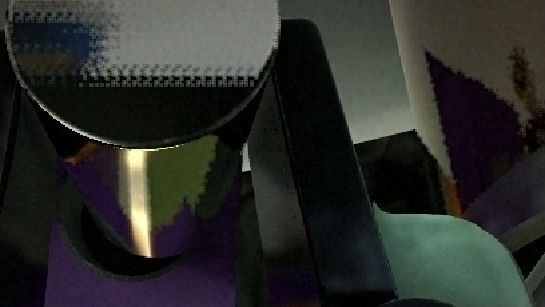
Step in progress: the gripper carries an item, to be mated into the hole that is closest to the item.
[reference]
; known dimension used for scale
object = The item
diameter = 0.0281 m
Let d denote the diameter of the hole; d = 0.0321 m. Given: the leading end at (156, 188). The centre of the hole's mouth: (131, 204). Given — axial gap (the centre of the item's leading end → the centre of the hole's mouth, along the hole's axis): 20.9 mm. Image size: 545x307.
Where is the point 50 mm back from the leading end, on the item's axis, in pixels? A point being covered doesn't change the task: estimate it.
(150, 107)
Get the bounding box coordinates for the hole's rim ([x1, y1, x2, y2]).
[62, 136, 201, 275]
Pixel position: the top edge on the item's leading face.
(157, 122)
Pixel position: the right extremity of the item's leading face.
(226, 188)
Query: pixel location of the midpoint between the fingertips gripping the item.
(147, 80)
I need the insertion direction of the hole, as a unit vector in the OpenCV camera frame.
[-0.01, 0.19, 0.98]
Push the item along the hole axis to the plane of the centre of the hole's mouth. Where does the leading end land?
(158, 201)
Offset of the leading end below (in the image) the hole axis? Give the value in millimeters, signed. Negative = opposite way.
-1
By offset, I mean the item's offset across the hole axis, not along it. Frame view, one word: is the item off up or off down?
up
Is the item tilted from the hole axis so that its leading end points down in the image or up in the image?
Down
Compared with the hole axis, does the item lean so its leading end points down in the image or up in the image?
Down
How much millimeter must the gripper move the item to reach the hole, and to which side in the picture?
6 mm to the left
